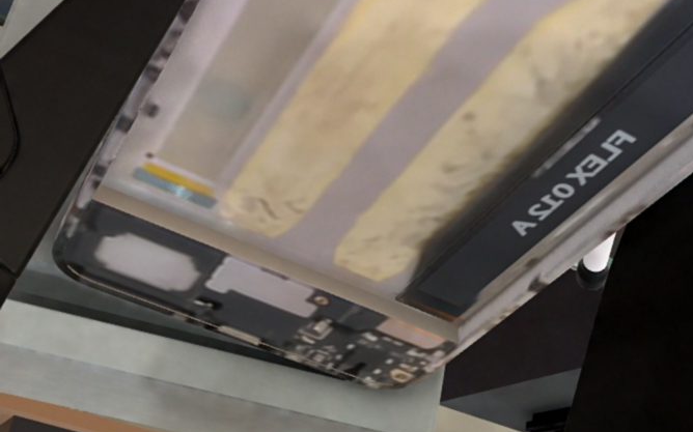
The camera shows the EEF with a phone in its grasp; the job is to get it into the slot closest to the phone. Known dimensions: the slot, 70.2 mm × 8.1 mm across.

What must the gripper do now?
Swing the phone's tail end 11° left and 17° towards the camera, pivoting on its leading end. Shift the phone 8.6 mm left. Then slide it straight in.
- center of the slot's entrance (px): (185, 319)
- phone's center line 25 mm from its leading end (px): (296, 253)
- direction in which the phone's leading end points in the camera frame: [-0.51, 0.52, 0.68]
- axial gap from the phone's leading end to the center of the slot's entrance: 6.4 mm
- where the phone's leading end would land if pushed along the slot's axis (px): (230, 334)
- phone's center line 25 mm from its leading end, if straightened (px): (254, 281)
